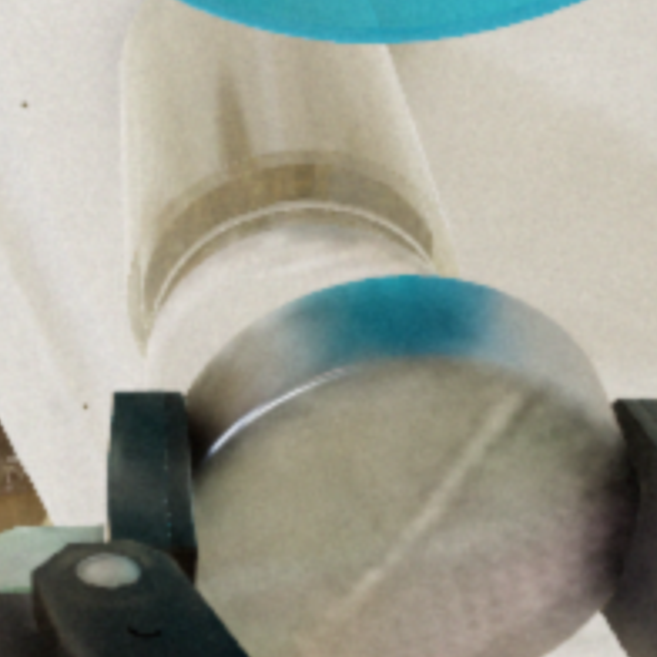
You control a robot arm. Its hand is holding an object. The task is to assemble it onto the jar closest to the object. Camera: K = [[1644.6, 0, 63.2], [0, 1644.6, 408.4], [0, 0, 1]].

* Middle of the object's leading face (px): (384, 454)
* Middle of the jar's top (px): (308, 387)
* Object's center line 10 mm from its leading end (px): (398, 519)
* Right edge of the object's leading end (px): (607, 412)
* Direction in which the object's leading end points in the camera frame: [0.02, -0.61, 0.79]
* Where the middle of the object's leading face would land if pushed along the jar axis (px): (352, 314)

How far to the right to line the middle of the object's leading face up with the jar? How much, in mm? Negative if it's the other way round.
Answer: -6.7

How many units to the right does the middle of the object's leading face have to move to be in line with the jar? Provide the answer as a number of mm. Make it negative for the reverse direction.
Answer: -6.7

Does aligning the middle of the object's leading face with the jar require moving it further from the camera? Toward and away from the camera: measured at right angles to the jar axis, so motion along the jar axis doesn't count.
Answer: Yes

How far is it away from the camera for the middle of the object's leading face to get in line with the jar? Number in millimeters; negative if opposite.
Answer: +9.0
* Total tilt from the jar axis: 1 degree
